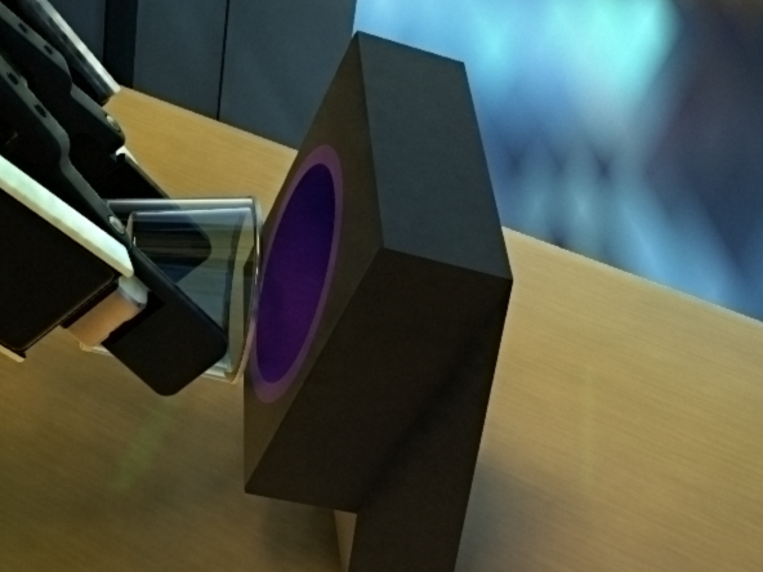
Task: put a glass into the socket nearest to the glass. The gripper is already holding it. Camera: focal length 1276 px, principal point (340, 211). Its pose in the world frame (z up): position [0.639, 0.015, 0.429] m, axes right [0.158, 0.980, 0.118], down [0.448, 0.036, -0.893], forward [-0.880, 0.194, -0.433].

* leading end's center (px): (244, 289)
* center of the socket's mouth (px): (293, 272)
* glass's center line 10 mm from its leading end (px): (206, 285)
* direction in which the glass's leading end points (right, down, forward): [0.97, 0.11, 0.23]
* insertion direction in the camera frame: [0.93, 0.24, 0.29]
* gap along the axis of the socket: 4.9 mm
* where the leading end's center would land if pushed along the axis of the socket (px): (262, 293)
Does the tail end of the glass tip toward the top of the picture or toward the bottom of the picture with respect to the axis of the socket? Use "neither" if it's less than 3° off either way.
down
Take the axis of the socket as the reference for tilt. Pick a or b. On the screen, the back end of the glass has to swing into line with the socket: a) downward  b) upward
b
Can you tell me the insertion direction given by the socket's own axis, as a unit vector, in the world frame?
[0.00, 0.97, -0.23]
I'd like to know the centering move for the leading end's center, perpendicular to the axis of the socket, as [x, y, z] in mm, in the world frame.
[19.1, 4.1, 17.3]
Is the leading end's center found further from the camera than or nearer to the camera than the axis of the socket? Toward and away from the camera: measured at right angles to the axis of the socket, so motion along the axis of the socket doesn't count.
further
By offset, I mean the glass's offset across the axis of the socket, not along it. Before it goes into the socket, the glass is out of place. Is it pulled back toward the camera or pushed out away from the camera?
Pushed out
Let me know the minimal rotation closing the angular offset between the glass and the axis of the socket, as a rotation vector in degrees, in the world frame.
[-8, 0, 0]
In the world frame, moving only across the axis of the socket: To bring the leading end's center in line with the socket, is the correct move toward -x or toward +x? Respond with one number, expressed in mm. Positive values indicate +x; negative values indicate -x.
19.1
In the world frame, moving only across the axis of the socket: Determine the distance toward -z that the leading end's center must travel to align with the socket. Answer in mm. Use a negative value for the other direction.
-17.3
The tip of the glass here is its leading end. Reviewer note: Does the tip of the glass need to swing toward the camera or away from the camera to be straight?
The tip needs to swing 4° away from the camera.
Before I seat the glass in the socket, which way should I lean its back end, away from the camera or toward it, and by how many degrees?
Toward the camera, by 4 degrees.
